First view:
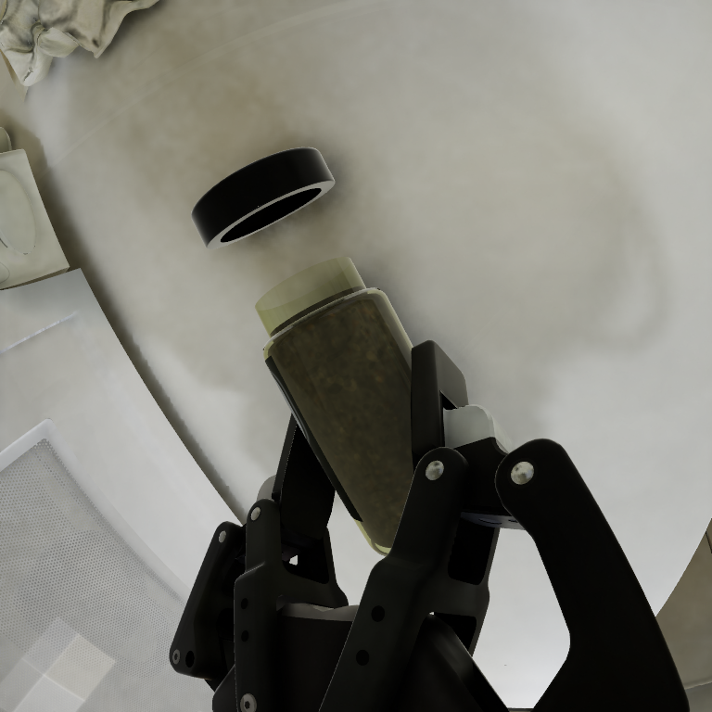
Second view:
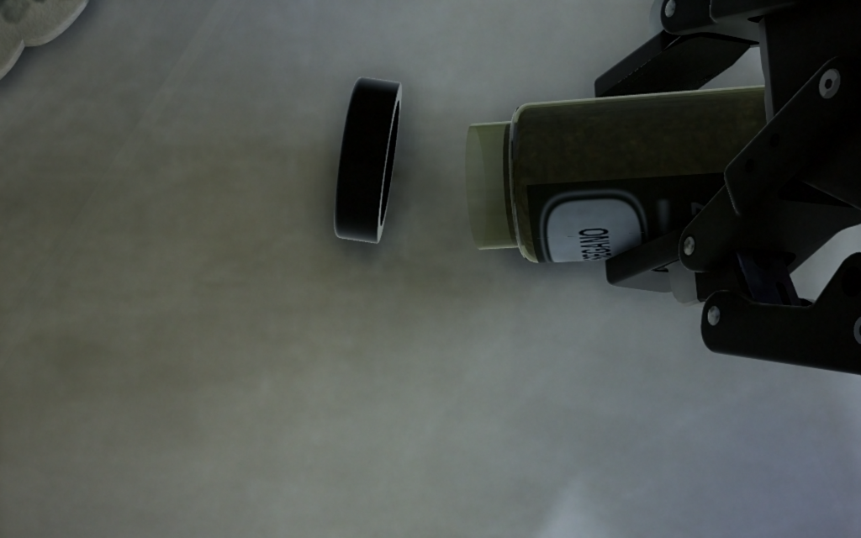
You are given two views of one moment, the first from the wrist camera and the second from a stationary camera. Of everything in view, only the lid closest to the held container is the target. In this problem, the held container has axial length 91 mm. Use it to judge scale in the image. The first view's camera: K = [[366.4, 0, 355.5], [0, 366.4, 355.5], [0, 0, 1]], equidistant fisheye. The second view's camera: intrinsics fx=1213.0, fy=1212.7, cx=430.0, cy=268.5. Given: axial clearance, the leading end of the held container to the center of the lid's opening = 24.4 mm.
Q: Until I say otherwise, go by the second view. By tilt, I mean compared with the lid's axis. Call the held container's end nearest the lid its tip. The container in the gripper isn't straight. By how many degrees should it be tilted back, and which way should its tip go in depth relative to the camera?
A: 10°, tip toward the camera

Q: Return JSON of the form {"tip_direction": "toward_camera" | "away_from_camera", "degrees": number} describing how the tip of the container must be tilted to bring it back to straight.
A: {"tip_direction": "toward_camera", "degrees": 10}

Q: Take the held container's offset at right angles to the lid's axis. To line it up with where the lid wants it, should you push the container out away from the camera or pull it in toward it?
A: Pull in

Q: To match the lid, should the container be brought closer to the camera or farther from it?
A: Closer

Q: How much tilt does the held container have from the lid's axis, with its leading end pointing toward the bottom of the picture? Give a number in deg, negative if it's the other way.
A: 12
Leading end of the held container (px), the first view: (303, 284)
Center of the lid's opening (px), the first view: (270, 215)
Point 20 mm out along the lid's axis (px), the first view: (299, 271)
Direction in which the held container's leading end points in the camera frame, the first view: [-0.46, -0.89, -0.03]
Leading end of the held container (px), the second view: (476, 186)
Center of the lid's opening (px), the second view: (389, 163)
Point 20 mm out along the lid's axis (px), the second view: (461, 173)
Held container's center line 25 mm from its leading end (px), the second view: (567, 181)
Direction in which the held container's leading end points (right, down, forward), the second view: [-0.98, 0.05, 0.20]
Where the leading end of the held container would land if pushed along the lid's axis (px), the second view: (388, 174)
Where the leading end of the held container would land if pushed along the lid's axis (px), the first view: (268, 217)

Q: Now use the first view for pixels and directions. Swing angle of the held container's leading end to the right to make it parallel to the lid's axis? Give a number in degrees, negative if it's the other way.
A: 0
